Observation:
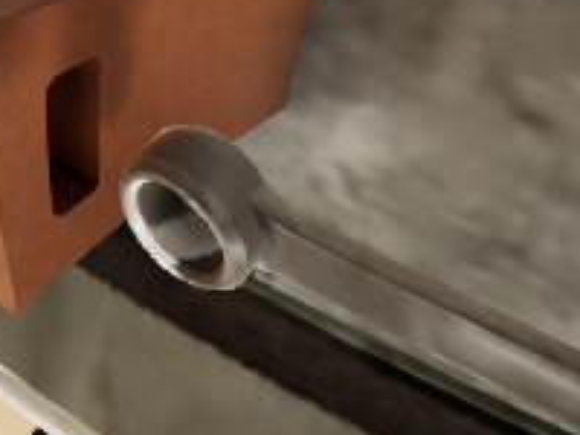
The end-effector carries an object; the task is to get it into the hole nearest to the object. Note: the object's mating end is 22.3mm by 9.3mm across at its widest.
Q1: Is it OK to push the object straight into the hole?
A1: No. Roll the object 11.6 deg clockwise, as seen from its rear end. Then push it straight in.
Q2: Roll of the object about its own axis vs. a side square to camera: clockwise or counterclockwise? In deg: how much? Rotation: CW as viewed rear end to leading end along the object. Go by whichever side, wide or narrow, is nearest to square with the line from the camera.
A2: 33.1 deg clockwise
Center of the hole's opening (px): [73, 140]
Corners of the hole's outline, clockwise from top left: [45, 81], [101, 53], [99, 188], [53, 222]
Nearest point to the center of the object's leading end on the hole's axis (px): [137, 175]
